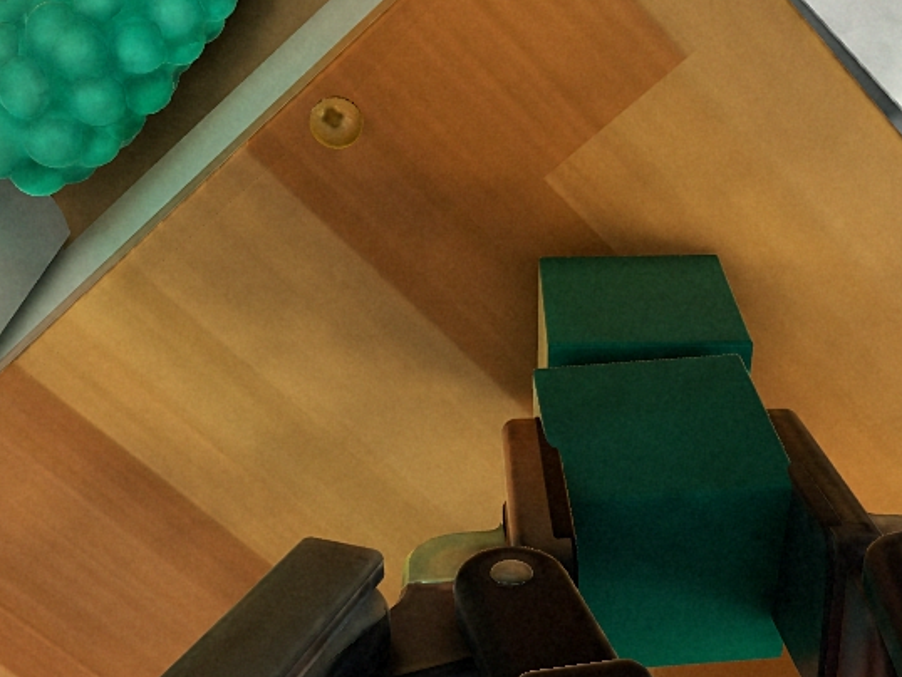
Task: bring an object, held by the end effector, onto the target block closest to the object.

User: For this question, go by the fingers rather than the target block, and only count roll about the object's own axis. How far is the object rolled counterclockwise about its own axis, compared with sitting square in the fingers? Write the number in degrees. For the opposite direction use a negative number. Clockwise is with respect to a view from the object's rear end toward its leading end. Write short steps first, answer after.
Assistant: Across its leading end, its midline runs from (533, 450) to (733, 435)
Square in the fingers, that would run from (533, 447) to (733, 438)
So it's rolled about 2° counterclockwise
Answer: 2

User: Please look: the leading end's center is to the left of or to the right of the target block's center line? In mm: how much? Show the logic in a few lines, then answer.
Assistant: Leading end at (633, 443), target block at (645, 428)
Gap along the axis ≈ 3.6 mm
Pushed straight on, it lands at (631, 429)
Its miss has a component of 14.5 px left
Scale that way ≈ 6.81 px/mm
Offset = 14.5 / 6.81 = 2.1 mm
Answer: left, 2.1 mm

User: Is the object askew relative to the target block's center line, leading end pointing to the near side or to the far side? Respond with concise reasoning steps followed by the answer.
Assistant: If it were straight, the object would be seen about 35° from end-on
It's seen about 39° from end-on
Its rear end leans 39 - 35 = 4° to the far side, so its leading end points to the near side
Answer: near side

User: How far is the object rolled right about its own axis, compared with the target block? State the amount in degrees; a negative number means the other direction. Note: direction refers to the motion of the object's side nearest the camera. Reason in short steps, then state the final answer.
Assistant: Across its leading end, its midline runs from (533, 450) to (733, 435)
Matched to the target block, that would run from (533, 447) to (733, 438)
So it's rolled about 2° left
Answer: -2

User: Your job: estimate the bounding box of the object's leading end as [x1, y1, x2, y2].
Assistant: [531, 351, 740, 527]

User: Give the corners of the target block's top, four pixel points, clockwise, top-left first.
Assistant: (548, 343), (755, 342), (736, 508), (544, 508)

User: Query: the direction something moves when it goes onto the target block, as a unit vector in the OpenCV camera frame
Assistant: [0.03, -0.46, 0.89]
